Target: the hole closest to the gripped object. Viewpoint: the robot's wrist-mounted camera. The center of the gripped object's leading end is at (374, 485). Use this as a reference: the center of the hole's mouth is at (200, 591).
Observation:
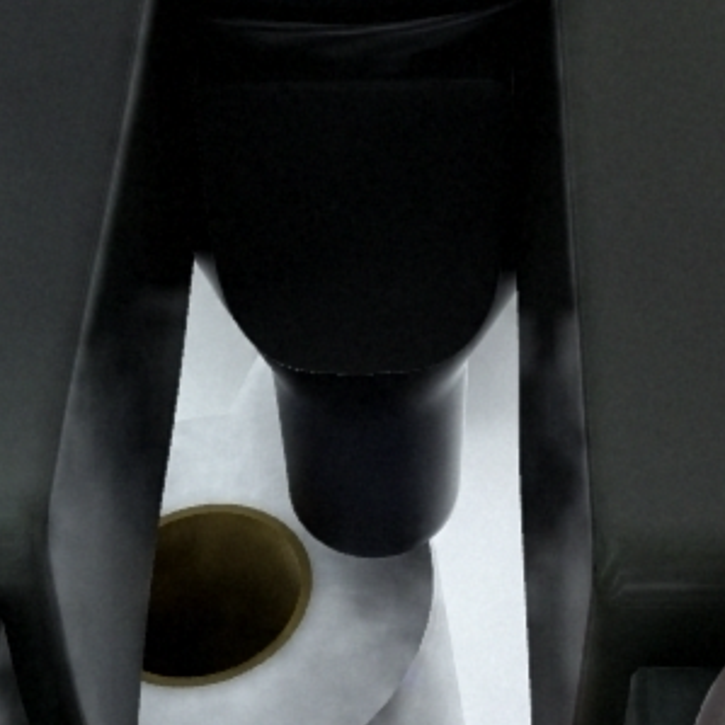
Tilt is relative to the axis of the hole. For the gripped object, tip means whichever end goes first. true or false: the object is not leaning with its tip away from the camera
false

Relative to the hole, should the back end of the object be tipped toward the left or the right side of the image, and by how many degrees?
Toward the left side, 4 degrees

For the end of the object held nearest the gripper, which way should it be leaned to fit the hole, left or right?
left

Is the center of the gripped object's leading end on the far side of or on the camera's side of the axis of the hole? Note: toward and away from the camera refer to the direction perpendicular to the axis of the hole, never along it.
far side

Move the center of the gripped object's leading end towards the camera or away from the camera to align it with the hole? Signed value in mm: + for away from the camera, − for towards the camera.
-2.0
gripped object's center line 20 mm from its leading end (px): (369, 300)
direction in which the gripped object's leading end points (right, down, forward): [0.04, 0.50, 0.86]
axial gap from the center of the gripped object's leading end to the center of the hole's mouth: 3.2 mm
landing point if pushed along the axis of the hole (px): (380, 516)
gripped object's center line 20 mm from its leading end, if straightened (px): (327, 254)
